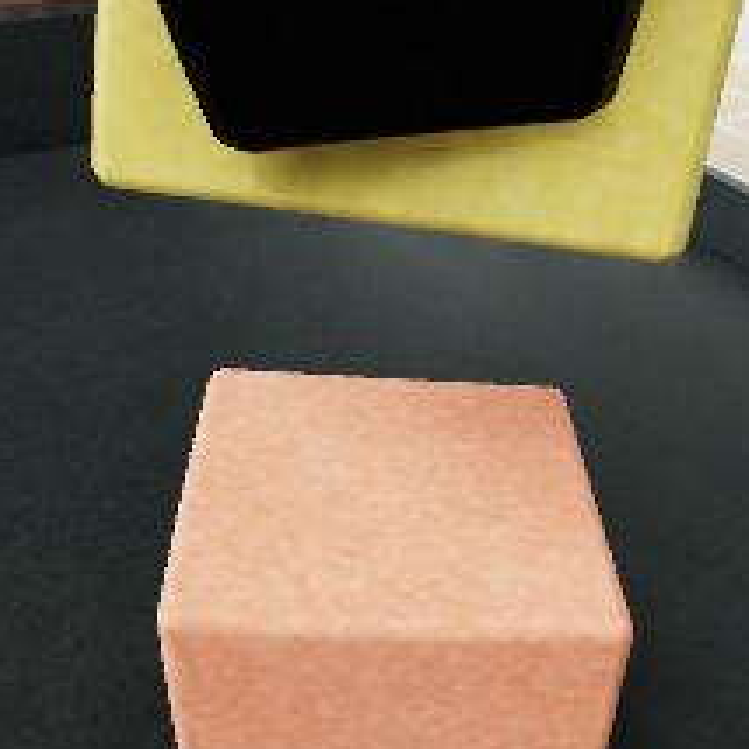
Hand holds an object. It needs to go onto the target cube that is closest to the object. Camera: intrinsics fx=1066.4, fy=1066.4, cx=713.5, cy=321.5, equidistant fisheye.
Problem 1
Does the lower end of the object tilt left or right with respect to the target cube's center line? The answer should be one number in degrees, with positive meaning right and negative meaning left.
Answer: -1
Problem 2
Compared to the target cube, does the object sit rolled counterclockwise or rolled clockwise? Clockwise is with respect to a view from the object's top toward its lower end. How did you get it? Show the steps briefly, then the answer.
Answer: Across its lower end, its midline runs from (177, 105) to (654, 173)
Matched to the target cube, that would run from (170, 114) to (649, 163)
So it's rolled about 7° clockwise
Final answer: clockwise
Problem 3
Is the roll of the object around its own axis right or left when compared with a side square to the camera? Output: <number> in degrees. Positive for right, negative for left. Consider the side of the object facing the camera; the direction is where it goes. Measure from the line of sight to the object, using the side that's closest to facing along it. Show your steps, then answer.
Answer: Across its lower end, its midline runs from (177, 105) to (654, 173)
Square to the camera, that would run from (172, 111) to (652, 167)
So it's rolled about 4° left
Final answer: -4
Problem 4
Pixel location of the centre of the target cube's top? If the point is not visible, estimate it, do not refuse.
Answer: (392, 480)
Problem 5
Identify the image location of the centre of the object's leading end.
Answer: (412, 136)
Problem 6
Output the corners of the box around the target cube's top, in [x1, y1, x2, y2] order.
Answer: [152, 360, 639, 628]
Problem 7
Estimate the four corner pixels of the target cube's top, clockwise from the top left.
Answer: (211, 360), (566, 379), (639, 628), (152, 619)
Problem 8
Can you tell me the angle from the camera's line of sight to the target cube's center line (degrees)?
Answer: 53 degrees
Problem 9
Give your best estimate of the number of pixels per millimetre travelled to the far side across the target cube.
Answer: 7.3
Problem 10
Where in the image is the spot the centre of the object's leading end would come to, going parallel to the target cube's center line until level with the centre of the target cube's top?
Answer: (384, 477)
